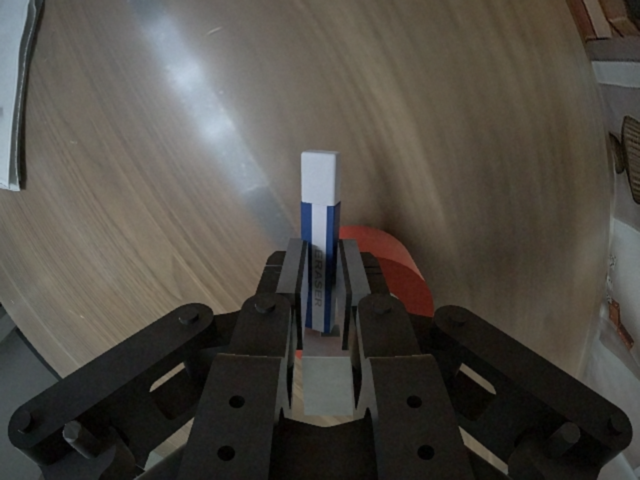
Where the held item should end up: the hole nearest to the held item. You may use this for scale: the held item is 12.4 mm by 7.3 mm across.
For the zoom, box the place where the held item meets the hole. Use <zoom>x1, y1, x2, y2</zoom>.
<zoom>270, 240, 390, 360</zoom>
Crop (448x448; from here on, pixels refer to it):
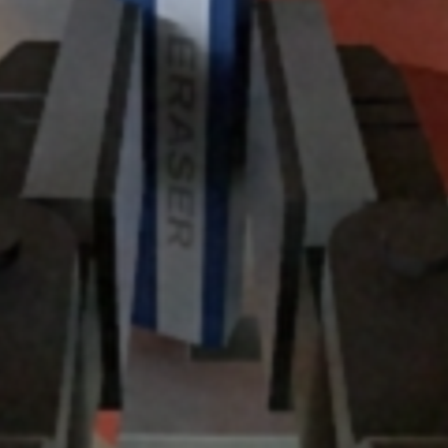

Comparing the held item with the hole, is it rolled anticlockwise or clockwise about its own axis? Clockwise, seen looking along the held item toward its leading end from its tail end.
clockwise

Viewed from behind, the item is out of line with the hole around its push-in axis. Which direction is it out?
Clockwise
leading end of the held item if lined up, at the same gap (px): [243, 322]

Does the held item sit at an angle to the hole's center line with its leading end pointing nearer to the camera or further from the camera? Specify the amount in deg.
further, 2°

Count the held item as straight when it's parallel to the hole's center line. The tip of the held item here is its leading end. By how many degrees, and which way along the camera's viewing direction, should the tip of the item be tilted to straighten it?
2° toward the camera

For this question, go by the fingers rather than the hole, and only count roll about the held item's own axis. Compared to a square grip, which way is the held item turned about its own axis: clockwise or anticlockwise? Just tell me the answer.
clockwise
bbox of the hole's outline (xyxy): [187, 315, 300, 361]
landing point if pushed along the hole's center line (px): [183, 335]
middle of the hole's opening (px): [243, 337]

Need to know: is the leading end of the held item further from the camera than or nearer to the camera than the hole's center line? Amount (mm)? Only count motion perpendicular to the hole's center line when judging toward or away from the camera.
further, 0.2 mm

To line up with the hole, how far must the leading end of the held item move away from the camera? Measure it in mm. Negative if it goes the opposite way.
-0.2

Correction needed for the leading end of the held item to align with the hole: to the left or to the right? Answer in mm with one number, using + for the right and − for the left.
7.2

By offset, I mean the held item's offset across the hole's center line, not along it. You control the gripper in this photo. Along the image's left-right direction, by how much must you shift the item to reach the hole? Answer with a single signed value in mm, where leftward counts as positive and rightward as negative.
-7.2 mm

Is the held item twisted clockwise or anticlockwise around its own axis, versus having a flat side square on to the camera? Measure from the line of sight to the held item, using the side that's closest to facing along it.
clockwise
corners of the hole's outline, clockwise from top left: [188, 315], [295, 315], [300, 361], [187, 360]
